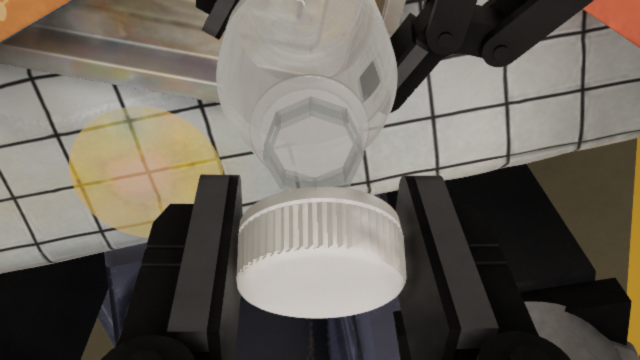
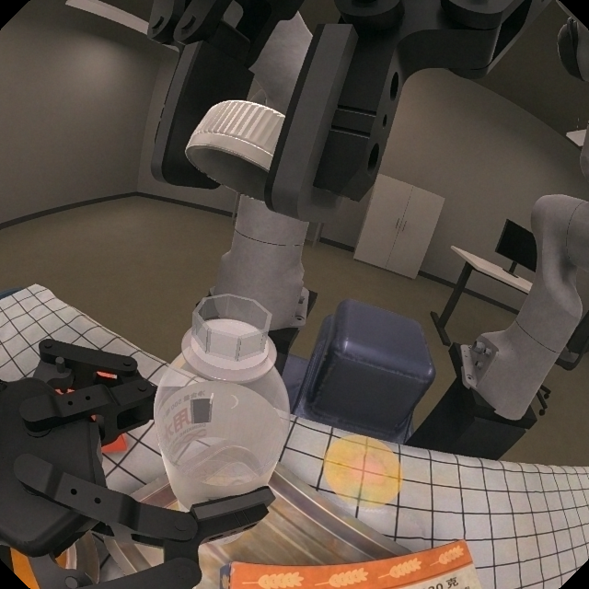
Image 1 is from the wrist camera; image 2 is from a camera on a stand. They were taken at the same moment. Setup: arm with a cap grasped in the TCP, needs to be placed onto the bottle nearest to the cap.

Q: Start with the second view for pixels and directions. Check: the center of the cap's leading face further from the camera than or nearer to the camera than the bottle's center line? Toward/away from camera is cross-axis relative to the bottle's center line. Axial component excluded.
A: nearer

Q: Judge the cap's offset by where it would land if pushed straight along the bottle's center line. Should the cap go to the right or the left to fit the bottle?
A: It should go to the right.

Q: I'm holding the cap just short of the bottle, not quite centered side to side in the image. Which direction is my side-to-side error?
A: Leftward.

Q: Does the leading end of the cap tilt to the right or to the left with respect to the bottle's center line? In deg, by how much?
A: left, 15 degrees

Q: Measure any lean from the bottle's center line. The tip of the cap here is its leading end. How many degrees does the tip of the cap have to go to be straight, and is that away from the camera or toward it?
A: 22°, away from the camera
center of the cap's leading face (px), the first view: (319, 228)
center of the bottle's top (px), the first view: (314, 156)
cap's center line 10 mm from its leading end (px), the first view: (320, 279)
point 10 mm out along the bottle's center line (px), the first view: (315, 177)
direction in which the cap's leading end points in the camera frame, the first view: [-0.02, -0.84, 0.54]
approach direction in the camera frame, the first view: [-0.03, -0.51, 0.86]
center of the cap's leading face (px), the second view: (240, 178)
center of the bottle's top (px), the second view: (232, 313)
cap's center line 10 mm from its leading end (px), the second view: (260, 143)
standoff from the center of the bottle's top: 39 mm
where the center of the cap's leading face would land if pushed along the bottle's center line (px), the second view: (218, 321)
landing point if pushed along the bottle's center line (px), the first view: (314, 132)
